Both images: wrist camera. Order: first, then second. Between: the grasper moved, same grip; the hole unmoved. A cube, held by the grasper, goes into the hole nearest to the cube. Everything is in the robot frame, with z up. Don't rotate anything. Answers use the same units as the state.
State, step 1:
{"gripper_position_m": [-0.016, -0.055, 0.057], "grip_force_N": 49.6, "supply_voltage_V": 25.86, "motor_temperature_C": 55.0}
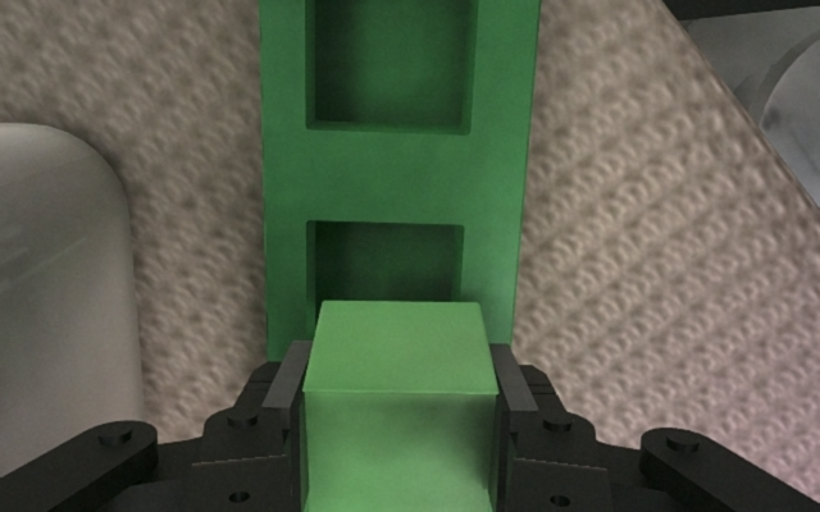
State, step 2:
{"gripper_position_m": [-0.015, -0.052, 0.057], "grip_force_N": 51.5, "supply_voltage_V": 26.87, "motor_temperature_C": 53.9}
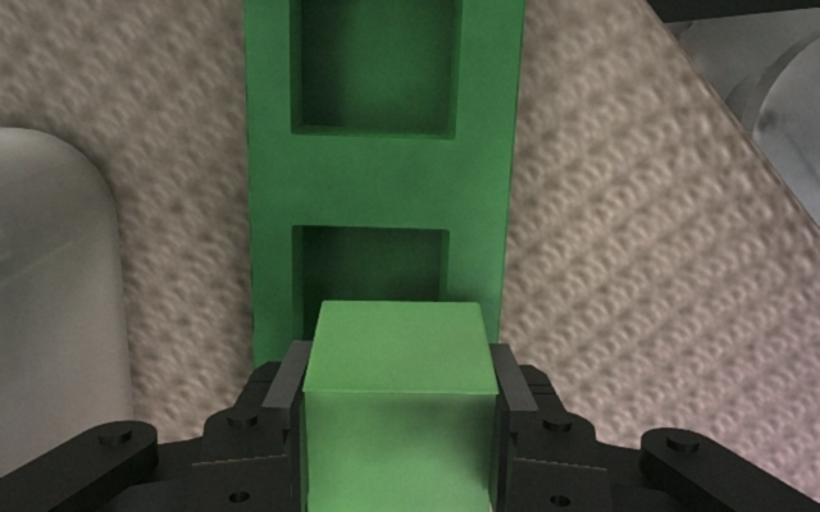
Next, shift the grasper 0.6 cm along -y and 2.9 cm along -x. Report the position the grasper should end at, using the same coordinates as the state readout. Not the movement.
[-0.044, -0.058, 0.057]

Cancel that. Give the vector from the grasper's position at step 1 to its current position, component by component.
[0.001, 0.003, 0.000]

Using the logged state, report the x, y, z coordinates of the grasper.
[-0.015, -0.052, 0.057]
